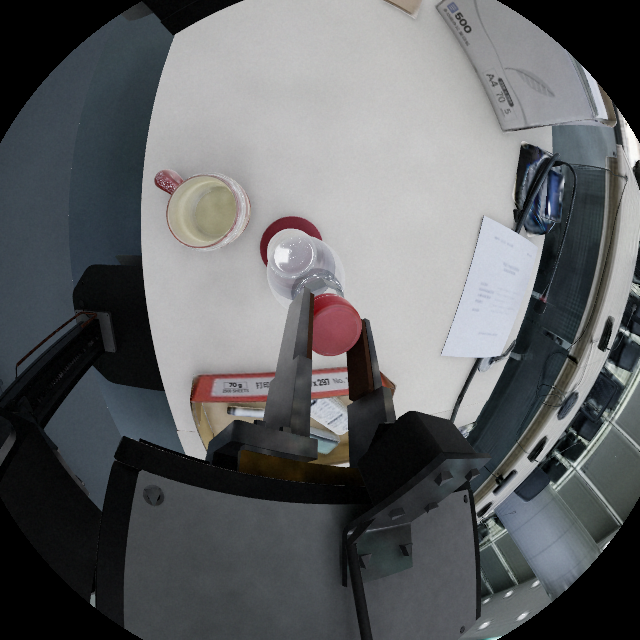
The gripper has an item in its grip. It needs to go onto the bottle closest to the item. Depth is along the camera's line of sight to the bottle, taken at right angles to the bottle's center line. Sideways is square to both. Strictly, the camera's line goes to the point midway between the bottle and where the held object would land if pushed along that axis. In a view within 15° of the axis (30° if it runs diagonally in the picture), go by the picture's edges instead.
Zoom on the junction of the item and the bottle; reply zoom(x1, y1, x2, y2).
zoom(260, 260, 390, 390)
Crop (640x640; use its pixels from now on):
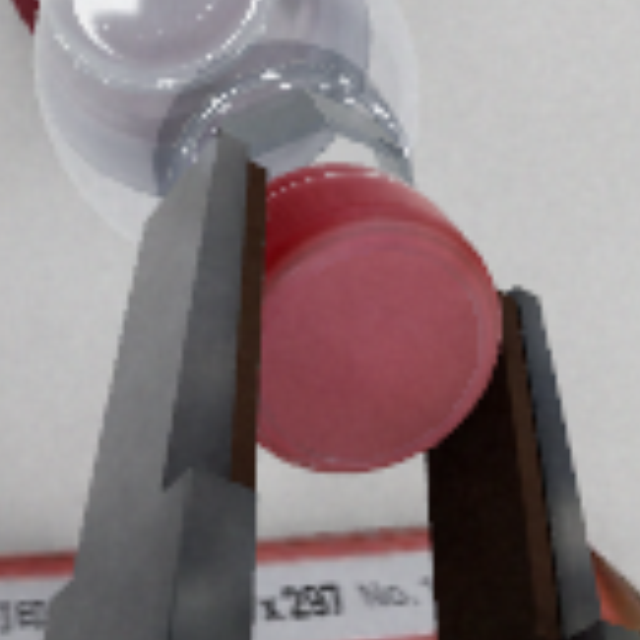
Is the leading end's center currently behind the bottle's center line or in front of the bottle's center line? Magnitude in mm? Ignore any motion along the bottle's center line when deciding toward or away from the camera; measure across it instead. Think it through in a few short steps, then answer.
Leading end at (325, 290), bottle at (318, 229)
Gap along the axis ≈ 2.9 mm
Pushed straight on, it lands at (319, 280)
Its miss has a component of 45.5 px away from the viewer
Scale that way ≈ 7.63 px/mm
Offset = 45.5 / 7.63 = 6.0 mm
Answer: 6.0 mm behind
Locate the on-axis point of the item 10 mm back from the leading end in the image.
(349, 325)
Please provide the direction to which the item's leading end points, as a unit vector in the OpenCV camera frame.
[-0.24, -0.40, 0.89]
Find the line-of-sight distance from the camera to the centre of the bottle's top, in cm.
14.6 cm
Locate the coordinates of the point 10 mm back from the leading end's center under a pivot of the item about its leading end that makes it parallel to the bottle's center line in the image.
(345, 326)
